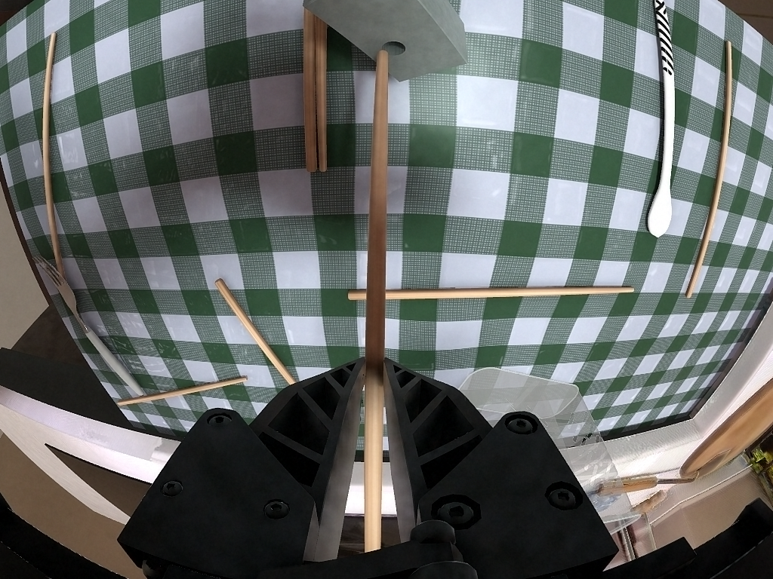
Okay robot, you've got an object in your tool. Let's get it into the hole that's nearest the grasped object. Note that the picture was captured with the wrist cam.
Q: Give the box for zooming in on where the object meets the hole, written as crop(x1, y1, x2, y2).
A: crop(330, 0, 430, 100)
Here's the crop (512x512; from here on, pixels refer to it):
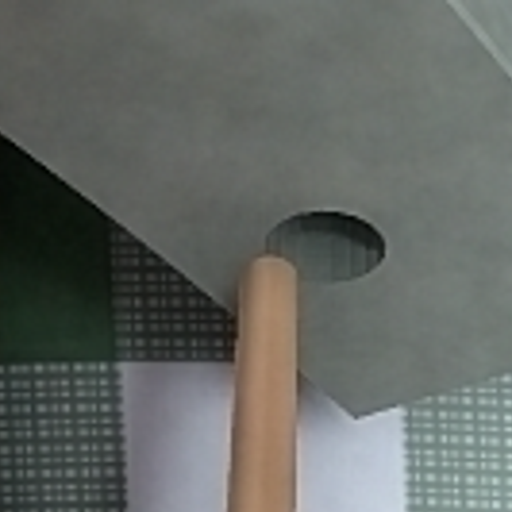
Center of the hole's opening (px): (325, 248)
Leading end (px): (269, 265)
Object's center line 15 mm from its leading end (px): (264, 408)
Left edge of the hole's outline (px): (263, 246)
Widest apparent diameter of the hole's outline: 121 px
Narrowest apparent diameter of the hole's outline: 71 px
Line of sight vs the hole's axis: 50°
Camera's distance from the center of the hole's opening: 15.2 cm
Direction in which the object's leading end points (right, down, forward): [0.02, -1.00, 0.03]
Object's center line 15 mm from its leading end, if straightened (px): (264, 411)
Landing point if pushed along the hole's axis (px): (270, 245)
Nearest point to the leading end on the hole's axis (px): (324, 268)
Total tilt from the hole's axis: 2°
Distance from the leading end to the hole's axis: 4.3 mm
